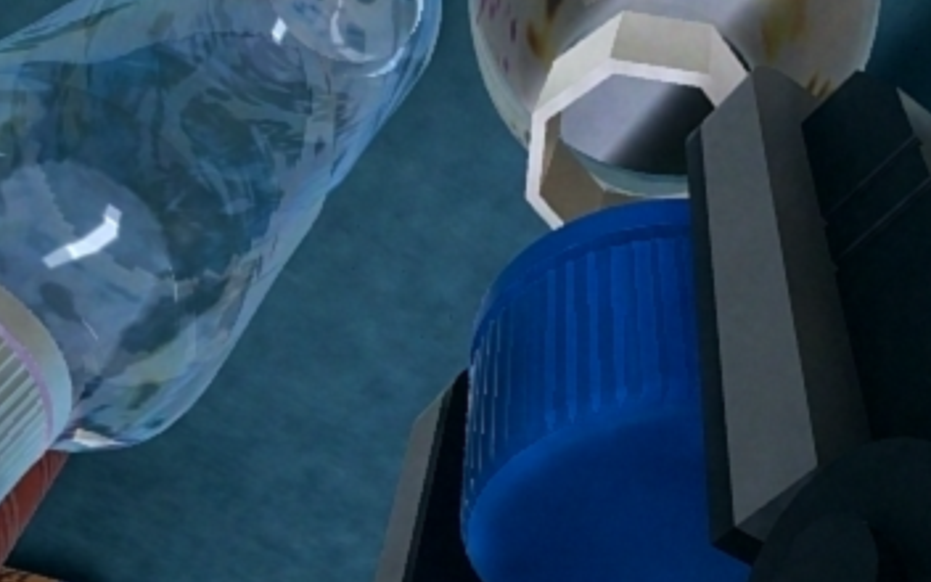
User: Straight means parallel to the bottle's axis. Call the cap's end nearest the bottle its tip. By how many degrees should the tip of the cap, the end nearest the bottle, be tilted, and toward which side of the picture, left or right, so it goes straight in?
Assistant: 8.2° to the right

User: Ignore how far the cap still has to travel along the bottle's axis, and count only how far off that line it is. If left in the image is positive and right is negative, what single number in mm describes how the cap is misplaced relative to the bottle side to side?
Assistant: -4.5 mm

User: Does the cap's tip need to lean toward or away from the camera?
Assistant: It needs to lean away from the camera.

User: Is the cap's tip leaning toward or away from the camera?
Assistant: It's leaning toward the camera.
